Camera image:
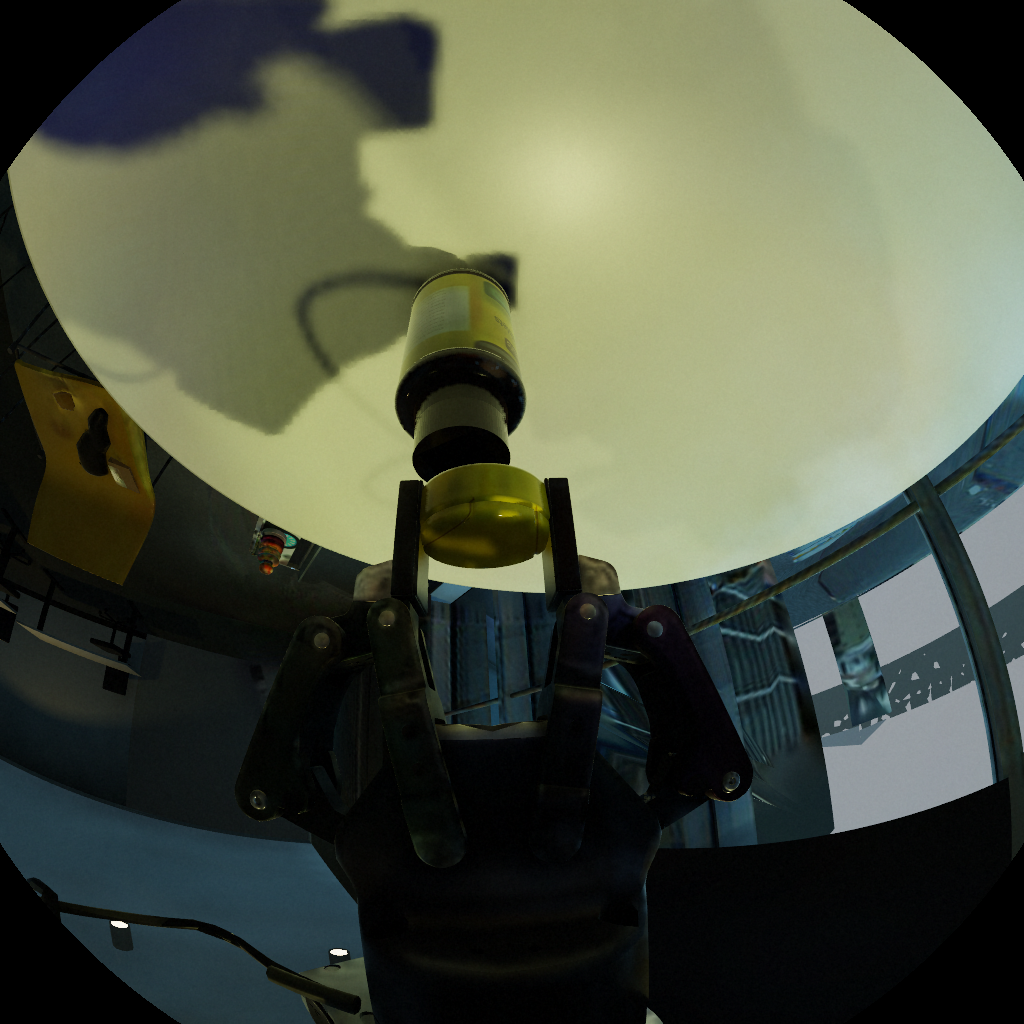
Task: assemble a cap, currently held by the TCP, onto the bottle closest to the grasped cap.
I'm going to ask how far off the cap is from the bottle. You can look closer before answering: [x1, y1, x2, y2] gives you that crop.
[370, 340, 640, 610]
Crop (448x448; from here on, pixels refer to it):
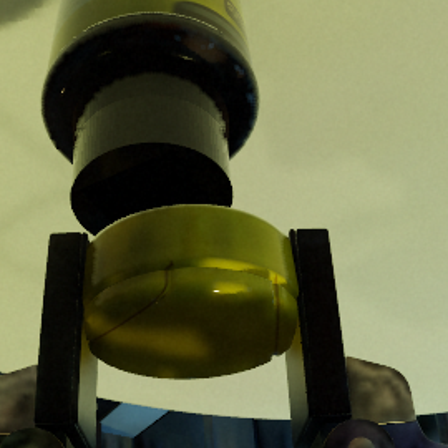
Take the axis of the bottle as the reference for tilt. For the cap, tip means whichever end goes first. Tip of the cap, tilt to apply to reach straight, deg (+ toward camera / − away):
-5.4°
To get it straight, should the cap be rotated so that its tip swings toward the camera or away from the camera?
Away from the camera
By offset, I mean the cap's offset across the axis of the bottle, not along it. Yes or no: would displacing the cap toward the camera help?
Yes
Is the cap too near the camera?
No
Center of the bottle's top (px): (151, 201)
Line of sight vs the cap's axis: 59.6°
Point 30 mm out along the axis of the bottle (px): (153, 330)
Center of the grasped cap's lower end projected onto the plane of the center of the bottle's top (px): (186, 206)
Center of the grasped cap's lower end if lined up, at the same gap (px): (152, 261)
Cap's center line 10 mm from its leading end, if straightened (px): (190, 309)
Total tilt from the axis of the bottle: 5.4°
